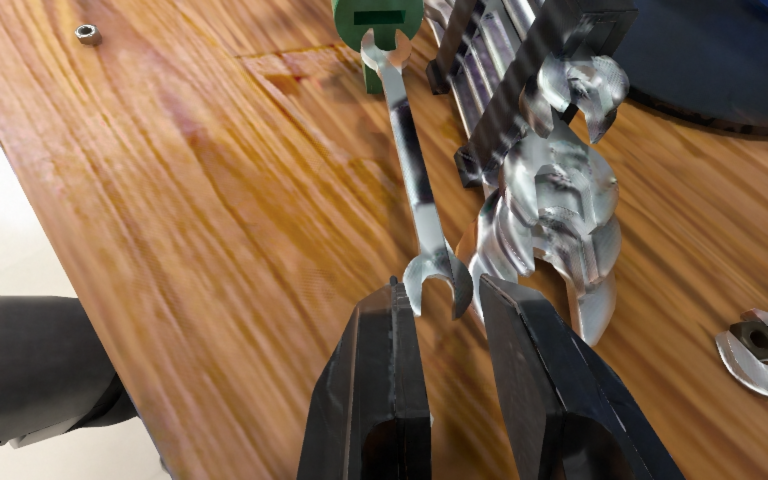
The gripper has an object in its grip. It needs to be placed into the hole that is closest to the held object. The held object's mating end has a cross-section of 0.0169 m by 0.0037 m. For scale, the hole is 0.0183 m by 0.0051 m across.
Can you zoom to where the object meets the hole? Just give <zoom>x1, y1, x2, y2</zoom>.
<zoom>300, 0, 530, 230</zoom>
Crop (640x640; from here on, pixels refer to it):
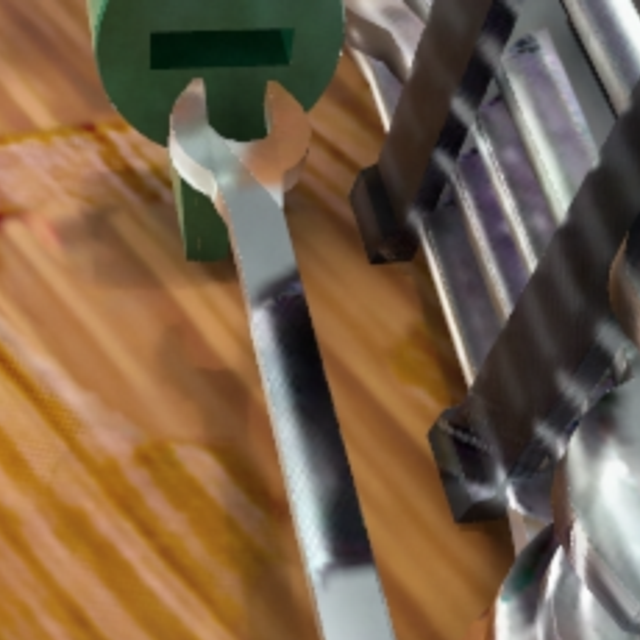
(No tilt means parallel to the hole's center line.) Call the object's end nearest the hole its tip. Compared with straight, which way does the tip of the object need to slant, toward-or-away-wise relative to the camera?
Away from the camera
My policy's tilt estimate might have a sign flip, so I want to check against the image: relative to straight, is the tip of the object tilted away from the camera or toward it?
The tip is tilted toward the camera.
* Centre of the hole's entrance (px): [221, 49]
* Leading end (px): [230, 89]
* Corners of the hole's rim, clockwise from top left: [150, 32], [294, 28], [289, 65], [149, 69]
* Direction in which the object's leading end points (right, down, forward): [-0.17, -0.92, 0.35]
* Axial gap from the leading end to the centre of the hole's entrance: 8 mm
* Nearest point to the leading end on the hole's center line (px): [231, 90]
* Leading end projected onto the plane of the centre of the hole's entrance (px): [220, 48]
